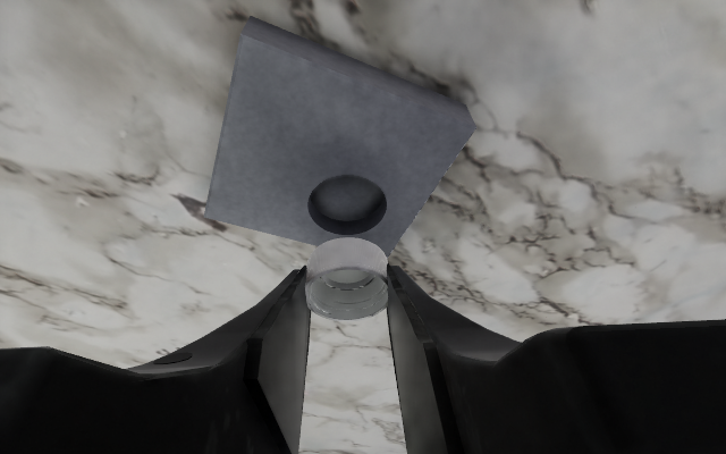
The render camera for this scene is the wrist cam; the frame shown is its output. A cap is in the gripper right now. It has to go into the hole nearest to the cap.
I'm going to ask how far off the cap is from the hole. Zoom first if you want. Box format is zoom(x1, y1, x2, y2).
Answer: zoom(250, 130, 440, 320)
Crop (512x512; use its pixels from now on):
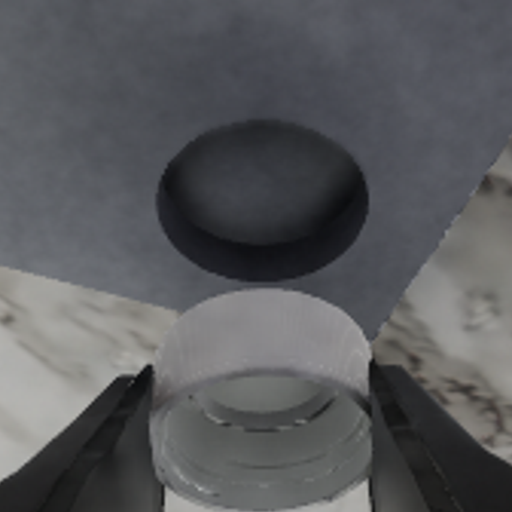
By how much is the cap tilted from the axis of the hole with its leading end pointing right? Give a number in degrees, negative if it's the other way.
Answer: -0.6
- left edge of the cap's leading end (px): [154, 363]
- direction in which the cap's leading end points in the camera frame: [-0.05, -0.68, 0.73]
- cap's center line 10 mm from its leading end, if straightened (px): [263, 418]
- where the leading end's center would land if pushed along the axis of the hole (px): [261, 240]
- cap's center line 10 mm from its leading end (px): [264, 418]
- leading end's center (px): [263, 360]
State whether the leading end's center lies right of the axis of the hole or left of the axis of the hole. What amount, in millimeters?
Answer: left, 0.3 mm
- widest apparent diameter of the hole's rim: 212 px
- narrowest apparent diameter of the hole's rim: 161 px
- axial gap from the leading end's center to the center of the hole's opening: 24.5 mm
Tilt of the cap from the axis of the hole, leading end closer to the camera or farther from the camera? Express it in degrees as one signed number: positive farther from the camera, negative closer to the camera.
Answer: 0.5
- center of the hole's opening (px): [263, 206]
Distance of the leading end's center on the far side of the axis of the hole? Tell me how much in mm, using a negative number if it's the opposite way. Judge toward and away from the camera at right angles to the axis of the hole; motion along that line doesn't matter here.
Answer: 6.8
